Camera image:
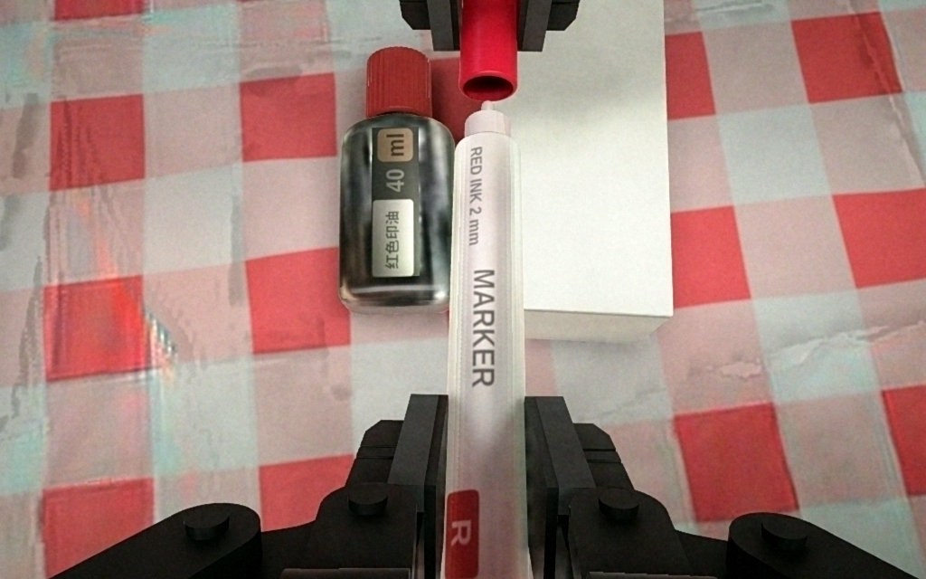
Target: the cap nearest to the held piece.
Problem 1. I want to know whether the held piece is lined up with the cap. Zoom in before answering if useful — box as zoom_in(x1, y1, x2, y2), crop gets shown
zoom_in(380, 30, 610, 260)
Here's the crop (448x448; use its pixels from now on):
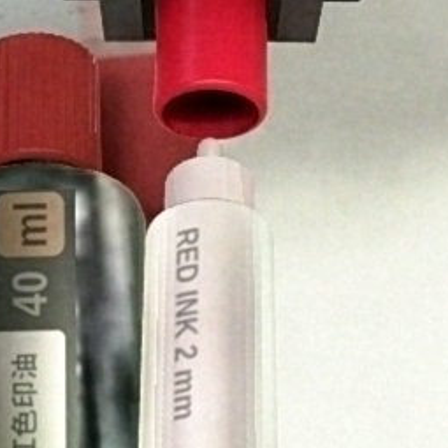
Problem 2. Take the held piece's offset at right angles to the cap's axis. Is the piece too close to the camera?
Yes.
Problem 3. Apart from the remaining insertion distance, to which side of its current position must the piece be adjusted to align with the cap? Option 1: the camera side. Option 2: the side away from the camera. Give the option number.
2
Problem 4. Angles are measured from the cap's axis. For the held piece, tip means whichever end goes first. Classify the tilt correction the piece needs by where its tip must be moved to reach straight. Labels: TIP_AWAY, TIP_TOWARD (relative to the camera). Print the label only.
TIP_TOWARD
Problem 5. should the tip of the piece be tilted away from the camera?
no
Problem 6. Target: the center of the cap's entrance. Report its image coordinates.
(210, 114)
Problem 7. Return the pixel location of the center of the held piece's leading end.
(210, 141)
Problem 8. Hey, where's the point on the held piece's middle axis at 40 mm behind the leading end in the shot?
(208, 429)
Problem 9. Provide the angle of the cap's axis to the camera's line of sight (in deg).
61°
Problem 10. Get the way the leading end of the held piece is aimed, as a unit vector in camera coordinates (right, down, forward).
[0.02, -0.88, 0.47]
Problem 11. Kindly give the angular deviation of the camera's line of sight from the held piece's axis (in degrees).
48°
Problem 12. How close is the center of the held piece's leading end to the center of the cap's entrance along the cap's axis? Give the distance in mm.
4.6 mm
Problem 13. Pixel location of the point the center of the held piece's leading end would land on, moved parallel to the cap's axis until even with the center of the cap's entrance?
(210, 106)
